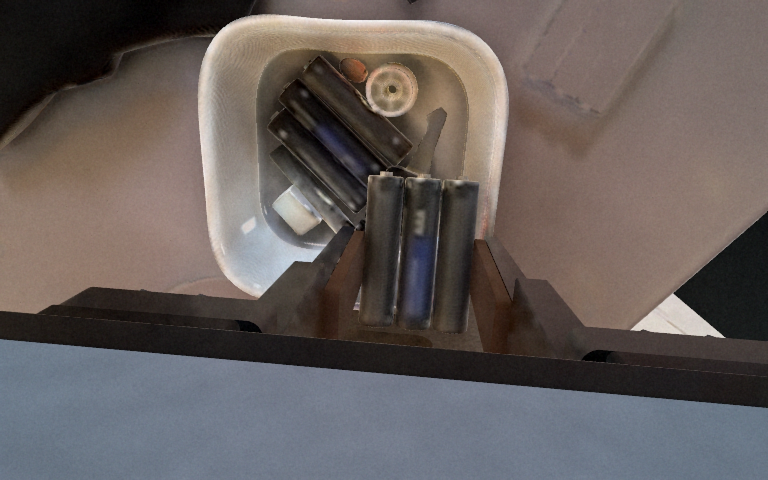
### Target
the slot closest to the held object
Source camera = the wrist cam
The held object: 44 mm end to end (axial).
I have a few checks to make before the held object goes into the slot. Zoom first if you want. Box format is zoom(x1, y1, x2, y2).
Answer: zoom(260, 130, 560, 430)
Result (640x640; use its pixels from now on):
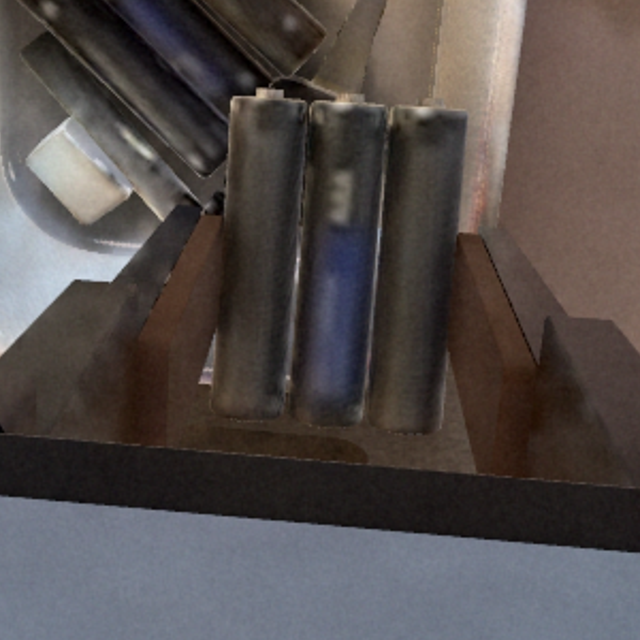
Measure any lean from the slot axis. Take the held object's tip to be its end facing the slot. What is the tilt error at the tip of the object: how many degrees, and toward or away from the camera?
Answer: 13.8° toward the camera
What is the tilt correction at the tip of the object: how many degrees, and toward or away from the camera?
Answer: 13.8° away from the camera
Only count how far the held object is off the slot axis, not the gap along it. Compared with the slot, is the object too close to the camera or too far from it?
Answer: Too close
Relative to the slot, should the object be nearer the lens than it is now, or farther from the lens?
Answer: Farther
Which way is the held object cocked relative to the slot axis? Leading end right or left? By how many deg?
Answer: left, 0.2 degrees
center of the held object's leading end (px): [324, 420]
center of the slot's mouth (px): [257, 450]
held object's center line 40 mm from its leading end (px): [347, 126]
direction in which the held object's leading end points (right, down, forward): [-0.07, 0.99, 0.13]
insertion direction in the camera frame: [-0.05, 0.93, 0.37]
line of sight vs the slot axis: 57.0 degrees
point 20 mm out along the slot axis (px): [263, 329]
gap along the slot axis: 11.4 mm
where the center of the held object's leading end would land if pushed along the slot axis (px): [318, 490]
